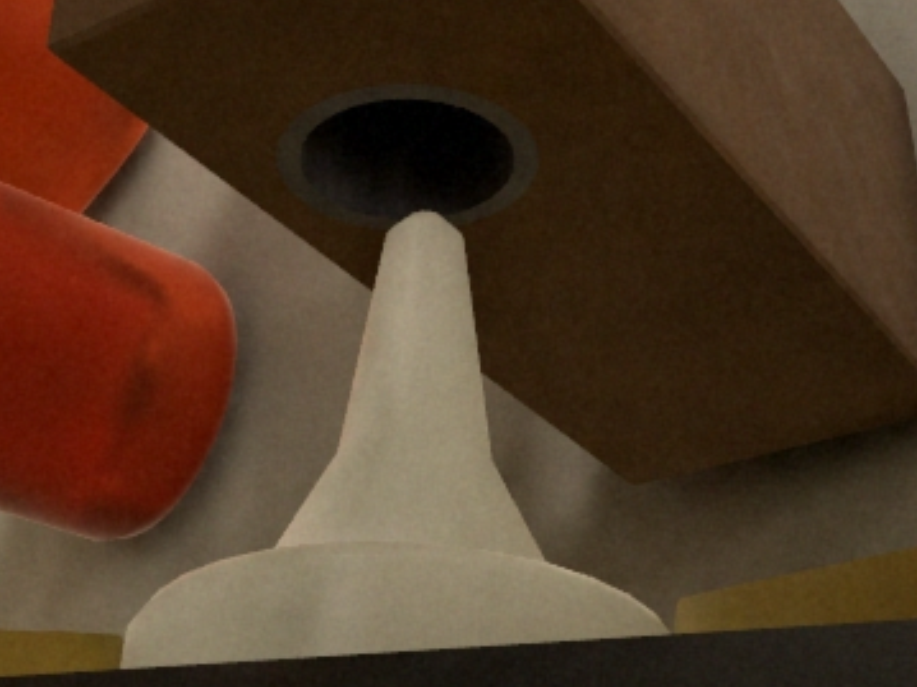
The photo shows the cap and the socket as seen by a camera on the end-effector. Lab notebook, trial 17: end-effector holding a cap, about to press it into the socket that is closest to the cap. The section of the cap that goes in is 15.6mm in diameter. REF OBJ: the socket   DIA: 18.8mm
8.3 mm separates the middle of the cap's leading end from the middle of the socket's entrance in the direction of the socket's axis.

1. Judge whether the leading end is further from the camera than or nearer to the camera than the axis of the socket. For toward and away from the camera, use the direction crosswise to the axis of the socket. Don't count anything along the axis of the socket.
Nearer
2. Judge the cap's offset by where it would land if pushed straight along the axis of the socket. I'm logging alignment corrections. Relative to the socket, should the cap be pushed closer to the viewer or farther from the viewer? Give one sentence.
It should be pushed farther from the viewer.
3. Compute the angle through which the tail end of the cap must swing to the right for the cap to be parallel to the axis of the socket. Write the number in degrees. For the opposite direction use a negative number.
1.7
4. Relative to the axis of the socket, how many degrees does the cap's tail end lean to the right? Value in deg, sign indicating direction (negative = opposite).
-1.7
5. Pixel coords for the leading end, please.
x=425, y=220
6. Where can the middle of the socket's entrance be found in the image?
x=407, y=162
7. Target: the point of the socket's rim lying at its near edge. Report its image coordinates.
x=407, y=98
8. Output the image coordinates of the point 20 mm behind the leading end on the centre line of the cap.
x=416, y=436
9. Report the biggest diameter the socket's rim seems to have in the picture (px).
215 px
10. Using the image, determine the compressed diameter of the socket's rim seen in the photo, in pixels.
120 px
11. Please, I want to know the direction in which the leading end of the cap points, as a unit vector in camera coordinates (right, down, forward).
[0.05, -0.83, 0.55]
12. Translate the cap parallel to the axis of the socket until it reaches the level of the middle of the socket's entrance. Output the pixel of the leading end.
x=425, y=139
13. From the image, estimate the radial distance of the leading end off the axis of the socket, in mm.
3.9 mm
